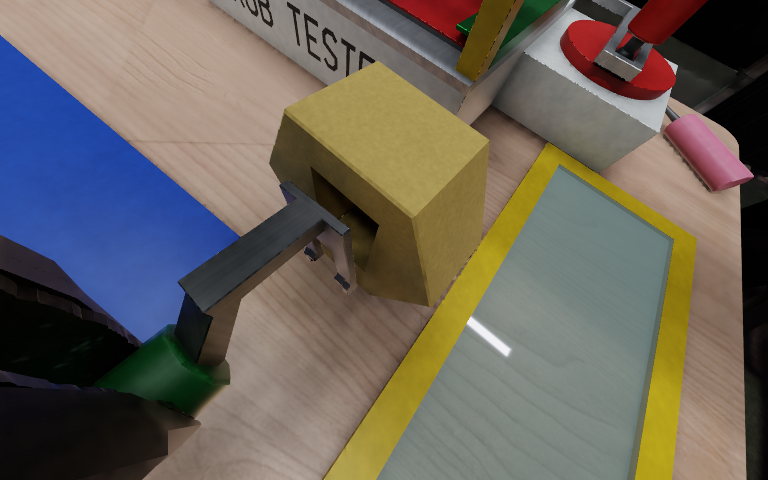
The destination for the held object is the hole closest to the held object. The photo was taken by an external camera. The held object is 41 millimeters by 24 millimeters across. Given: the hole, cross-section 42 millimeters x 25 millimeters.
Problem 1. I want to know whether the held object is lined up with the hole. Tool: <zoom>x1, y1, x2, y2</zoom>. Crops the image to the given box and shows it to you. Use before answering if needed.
<zoom>40, 40, 450, 450</zoom>
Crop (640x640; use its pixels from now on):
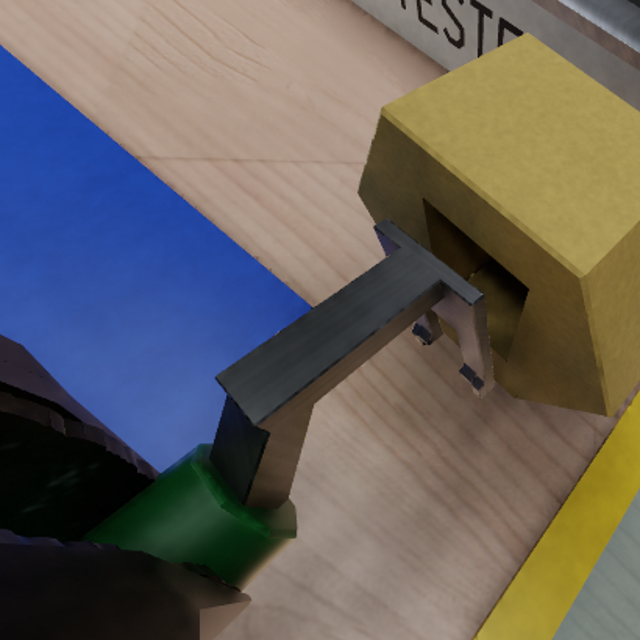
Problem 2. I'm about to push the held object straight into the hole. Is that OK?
No. Turn the held object 9 degrees clockwise, as seen from its tail end. Then push it straight in.
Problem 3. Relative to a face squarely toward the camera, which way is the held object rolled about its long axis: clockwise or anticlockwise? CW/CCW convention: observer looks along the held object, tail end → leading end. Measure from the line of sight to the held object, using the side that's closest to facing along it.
anticlockwise
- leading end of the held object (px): (450, 316)
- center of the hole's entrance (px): (473, 296)
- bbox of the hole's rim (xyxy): [422, 196, 529, 362]
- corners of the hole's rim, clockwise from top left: (422, 196), (529, 288), (506, 362), (440, 301)
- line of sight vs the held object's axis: 75 degrees
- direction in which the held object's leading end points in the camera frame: [0.64, -0.63, 0.43]
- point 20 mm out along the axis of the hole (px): (400, 360)
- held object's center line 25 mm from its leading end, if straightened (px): (349, 404)
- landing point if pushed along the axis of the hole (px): (472, 296)
